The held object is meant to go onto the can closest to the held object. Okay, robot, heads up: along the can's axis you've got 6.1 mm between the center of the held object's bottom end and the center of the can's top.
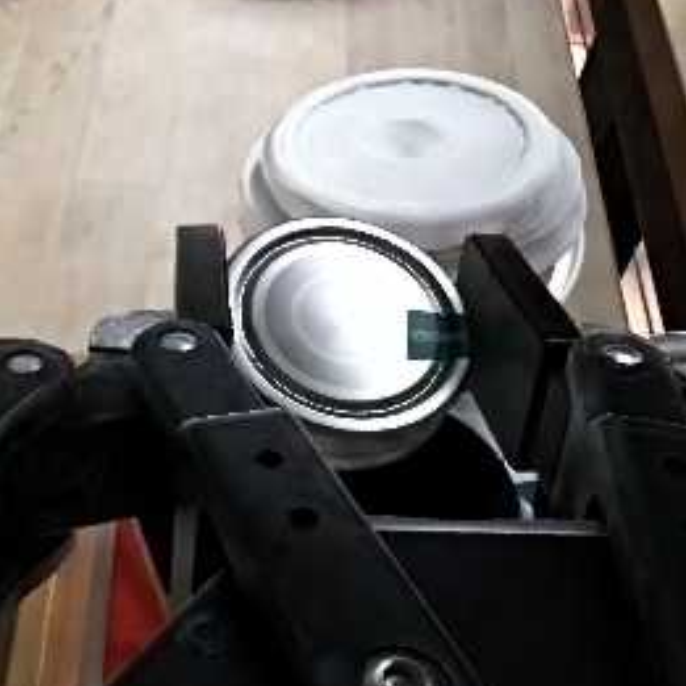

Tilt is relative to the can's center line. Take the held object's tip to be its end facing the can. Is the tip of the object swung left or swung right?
It's swung left.
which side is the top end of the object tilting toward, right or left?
right
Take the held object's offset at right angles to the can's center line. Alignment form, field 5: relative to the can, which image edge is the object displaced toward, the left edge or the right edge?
Left edge
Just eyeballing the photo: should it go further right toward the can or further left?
It should go further right.
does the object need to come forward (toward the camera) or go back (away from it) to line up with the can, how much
forward, 19.2 mm
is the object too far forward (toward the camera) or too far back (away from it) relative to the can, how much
too far back, 19.2 mm
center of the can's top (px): [401, 501]
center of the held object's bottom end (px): [327, 358]
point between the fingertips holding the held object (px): [334, 281]
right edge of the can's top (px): [523, 535]
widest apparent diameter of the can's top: 247 px
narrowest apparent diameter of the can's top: 211 px
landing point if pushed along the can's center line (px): [324, 377]
